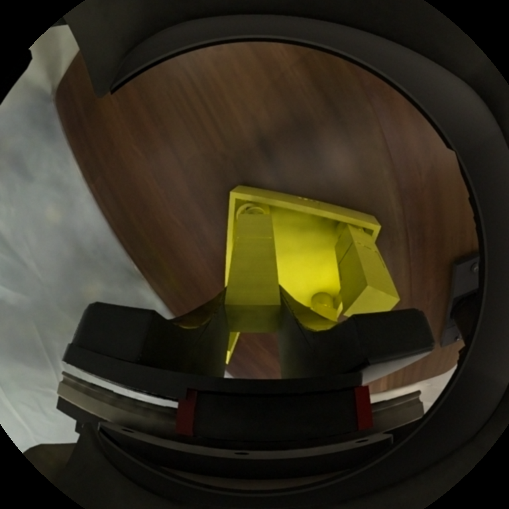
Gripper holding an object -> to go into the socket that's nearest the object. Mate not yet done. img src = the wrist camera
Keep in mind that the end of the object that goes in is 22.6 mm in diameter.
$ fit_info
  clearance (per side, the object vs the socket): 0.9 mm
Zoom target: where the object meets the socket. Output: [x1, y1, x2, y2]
[200, 170, 300, 270]
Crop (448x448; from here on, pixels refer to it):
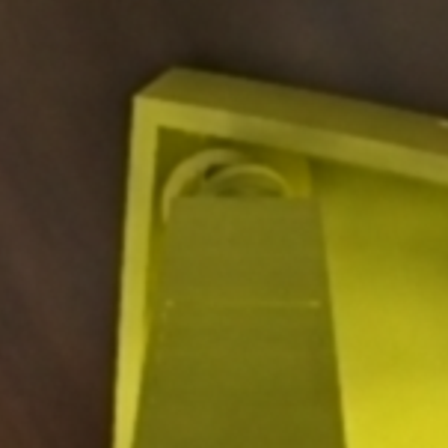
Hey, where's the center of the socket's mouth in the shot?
[225, 213]
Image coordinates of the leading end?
[247, 200]
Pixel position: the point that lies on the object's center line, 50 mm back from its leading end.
[244, 330]
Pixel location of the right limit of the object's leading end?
[292, 199]
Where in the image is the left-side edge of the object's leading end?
[202, 201]
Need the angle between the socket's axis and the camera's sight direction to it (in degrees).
26.4 degrees
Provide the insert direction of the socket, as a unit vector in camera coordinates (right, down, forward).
[0.24, -0.51, 0.82]
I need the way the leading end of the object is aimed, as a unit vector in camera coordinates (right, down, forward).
[0.01, -0.63, 0.77]
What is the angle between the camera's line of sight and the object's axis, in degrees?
28.5 degrees
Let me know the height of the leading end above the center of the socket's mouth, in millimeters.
5.6 mm
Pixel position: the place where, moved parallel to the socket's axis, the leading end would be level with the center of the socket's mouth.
[253, 192]
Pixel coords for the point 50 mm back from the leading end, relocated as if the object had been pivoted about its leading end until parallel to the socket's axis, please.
[182, 296]
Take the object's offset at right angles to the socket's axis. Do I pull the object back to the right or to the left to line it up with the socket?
left
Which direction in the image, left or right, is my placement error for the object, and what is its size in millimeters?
Right, 6.7 mm
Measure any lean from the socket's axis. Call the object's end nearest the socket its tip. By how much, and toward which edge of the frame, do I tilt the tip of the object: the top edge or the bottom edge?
7.4° toward the bottom edge
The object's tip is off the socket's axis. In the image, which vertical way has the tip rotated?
Up
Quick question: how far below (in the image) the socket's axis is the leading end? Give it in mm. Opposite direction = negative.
-5.9
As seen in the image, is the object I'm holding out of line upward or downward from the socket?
upward
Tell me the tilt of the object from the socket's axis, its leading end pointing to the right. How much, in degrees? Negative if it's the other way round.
-13.1
